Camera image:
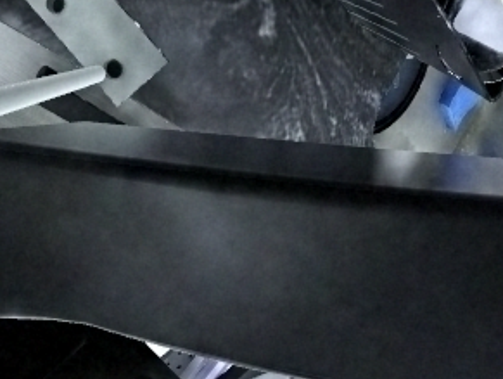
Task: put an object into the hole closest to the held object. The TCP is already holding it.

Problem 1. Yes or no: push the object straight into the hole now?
No. Swing the object's tail end 7° right and 2° up in the image, pivoting on its leading end. Shift the object 6.5 mm right and 2.0 mm up in the image. Then slide it straight in.
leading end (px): [97, 73]
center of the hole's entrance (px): [112, 69]
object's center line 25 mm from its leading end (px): [81, 78]

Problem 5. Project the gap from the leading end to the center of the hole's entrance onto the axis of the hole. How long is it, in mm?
Hard to tell when looking along the axis: roughly 0 to 14 mm. A look from the side would settle it.
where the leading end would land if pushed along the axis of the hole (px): [98, 73]
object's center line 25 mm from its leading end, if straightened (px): [88, 75]
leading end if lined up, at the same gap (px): [111, 69]
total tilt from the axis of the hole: 8°
